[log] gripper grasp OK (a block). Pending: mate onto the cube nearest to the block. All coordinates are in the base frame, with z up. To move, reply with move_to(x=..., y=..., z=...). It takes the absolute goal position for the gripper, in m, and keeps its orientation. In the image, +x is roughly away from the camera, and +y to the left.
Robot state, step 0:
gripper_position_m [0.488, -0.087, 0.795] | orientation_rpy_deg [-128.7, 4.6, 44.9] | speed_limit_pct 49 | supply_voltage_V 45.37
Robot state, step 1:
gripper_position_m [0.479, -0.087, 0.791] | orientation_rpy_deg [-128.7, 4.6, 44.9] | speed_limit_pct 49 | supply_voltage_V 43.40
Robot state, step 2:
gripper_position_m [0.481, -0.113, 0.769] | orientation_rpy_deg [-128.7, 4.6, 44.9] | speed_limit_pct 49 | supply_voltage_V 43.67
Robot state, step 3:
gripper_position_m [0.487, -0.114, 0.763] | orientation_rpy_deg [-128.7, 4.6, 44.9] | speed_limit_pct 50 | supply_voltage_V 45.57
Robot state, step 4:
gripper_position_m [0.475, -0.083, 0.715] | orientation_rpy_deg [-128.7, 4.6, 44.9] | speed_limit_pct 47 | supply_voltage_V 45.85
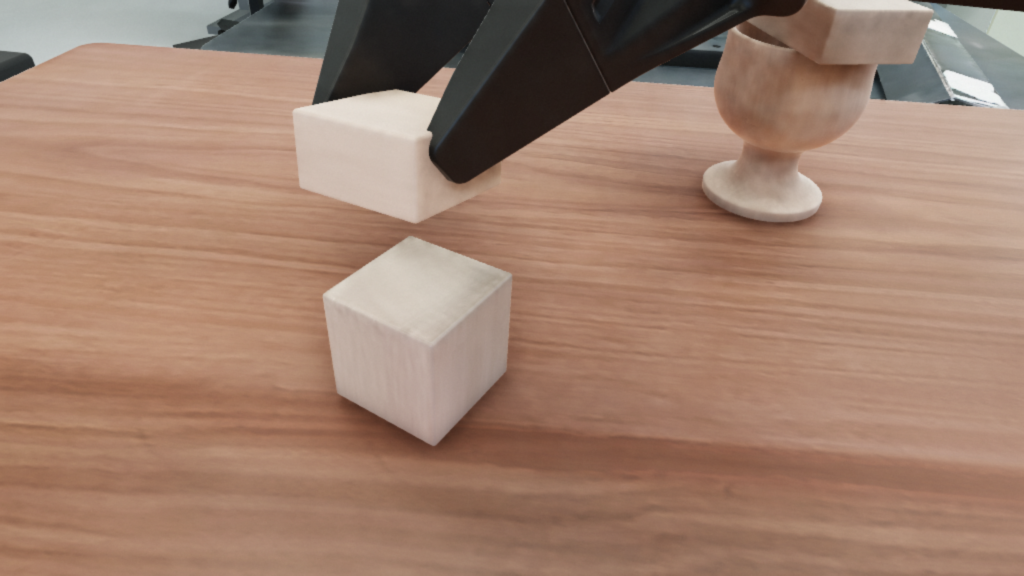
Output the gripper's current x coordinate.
0.475 m
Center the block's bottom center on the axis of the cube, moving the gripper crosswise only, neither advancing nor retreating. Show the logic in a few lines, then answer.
Now at [0.475, -0.083, 0.715]
Move by [-0.006, -0.003, 0.000]
x: 0.475 - 0.006 = 0.469
y: -0.083 - 0.003 = -0.086
z: 0.715 + 0.000 = 0.715
Answer: move_to(x=0.469, y=-0.086, z=0.715)
